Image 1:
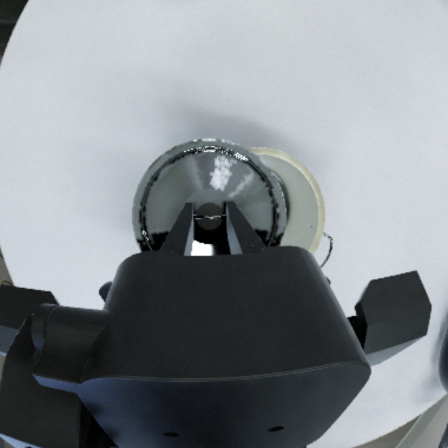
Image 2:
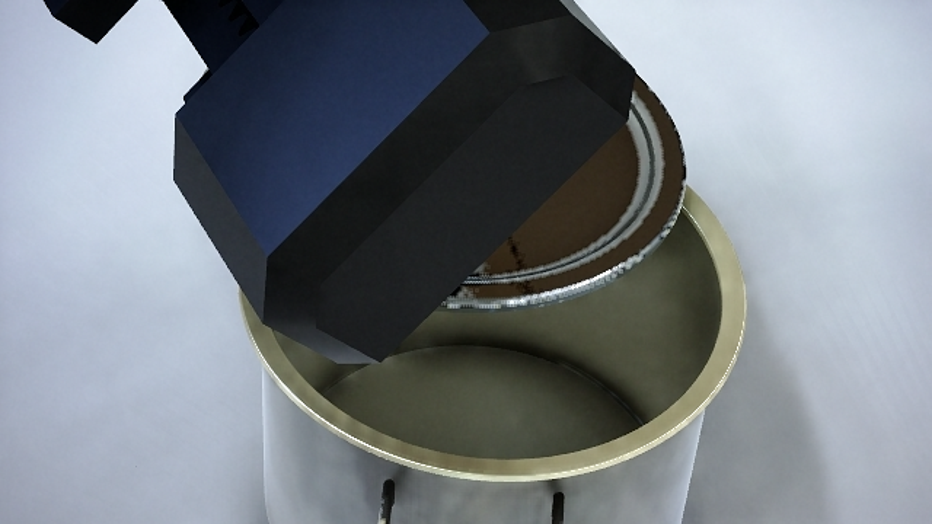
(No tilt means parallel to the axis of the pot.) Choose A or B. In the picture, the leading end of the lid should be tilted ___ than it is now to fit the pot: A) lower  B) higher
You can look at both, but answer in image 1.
B

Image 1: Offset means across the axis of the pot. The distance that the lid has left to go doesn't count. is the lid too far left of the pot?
yes

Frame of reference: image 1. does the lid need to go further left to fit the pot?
no

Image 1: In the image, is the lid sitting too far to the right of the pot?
No

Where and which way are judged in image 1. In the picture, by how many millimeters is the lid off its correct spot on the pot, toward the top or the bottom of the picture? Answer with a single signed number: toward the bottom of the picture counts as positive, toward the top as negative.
-4.3 mm

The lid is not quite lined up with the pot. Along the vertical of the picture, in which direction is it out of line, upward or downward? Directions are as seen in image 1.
Upward

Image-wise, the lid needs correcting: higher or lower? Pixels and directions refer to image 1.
Lower

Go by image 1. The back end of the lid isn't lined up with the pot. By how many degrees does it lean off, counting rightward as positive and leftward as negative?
-2°
